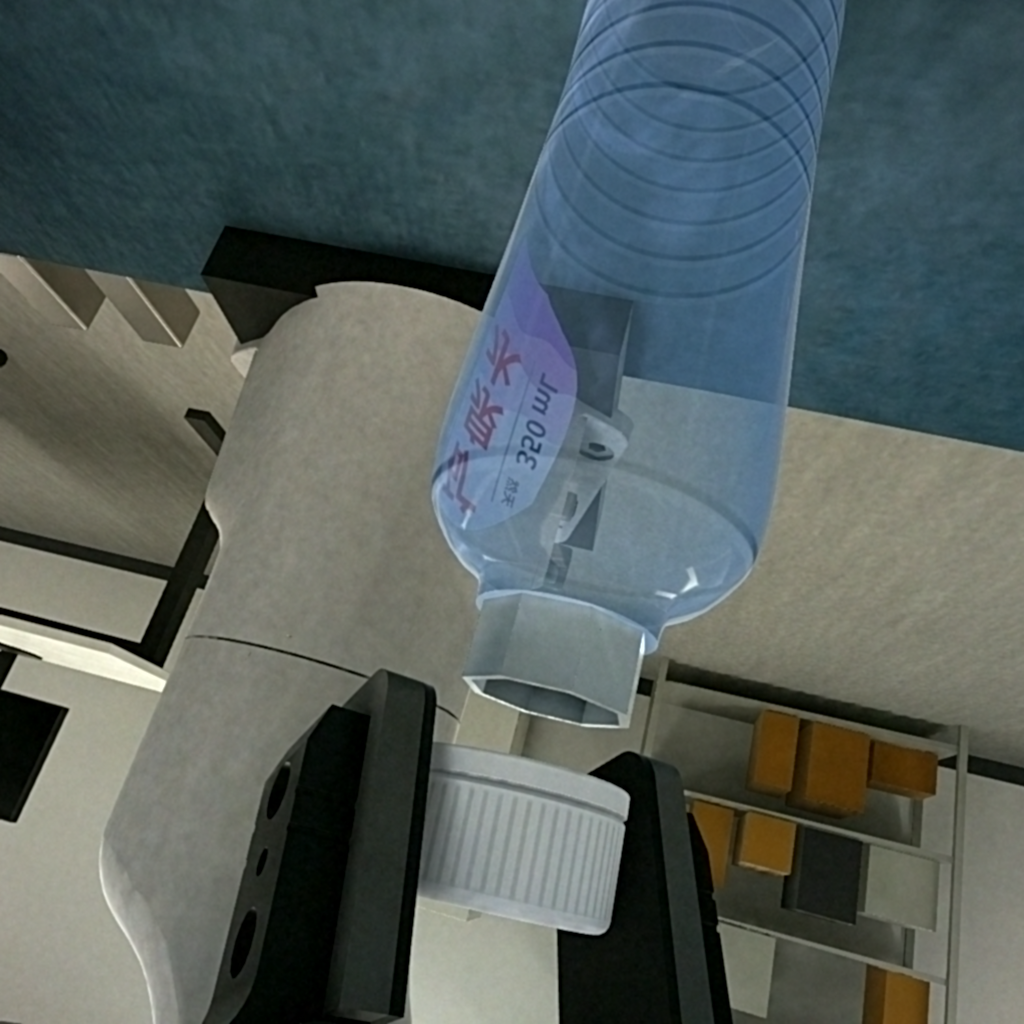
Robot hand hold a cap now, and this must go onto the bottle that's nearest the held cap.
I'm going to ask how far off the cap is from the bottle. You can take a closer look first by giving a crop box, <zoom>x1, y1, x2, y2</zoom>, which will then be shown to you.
<zoom>260, 570, 680, 990</zoom>
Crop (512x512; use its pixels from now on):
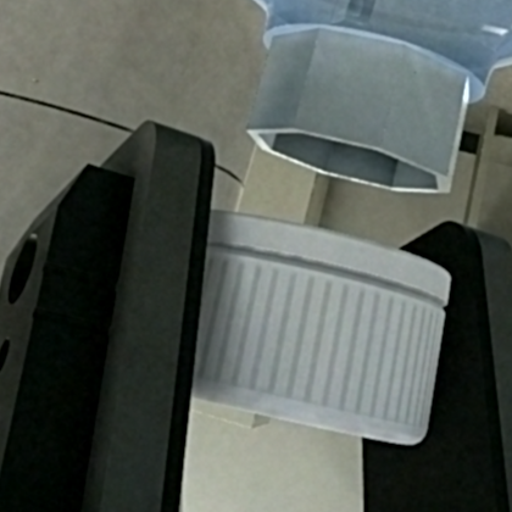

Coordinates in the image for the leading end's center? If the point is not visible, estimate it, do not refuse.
[302, 245]

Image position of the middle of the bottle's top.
[349, 162]

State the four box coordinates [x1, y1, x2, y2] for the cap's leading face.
[158, 206, 450, 280]

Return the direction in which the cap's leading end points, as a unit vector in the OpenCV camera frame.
[0.20, -0.89, 0.41]

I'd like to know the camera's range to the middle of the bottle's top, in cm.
13.1 cm

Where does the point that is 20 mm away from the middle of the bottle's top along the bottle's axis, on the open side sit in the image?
[309, 324]

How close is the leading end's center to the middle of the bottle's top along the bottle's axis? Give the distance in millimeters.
12.6 mm

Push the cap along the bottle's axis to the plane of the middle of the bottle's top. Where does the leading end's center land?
[330, 135]

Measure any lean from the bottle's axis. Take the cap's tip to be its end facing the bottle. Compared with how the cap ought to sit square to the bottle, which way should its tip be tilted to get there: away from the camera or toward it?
Toward it

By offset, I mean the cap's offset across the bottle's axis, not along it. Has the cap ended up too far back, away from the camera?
No

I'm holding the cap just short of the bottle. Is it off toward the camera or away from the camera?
It's off toward the camera.

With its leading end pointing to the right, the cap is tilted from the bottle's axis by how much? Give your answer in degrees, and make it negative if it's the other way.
-3

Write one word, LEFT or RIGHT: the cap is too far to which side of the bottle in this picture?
LEFT

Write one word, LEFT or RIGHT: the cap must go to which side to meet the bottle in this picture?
RIGHT

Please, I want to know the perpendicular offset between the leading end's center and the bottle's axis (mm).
13.6 mm
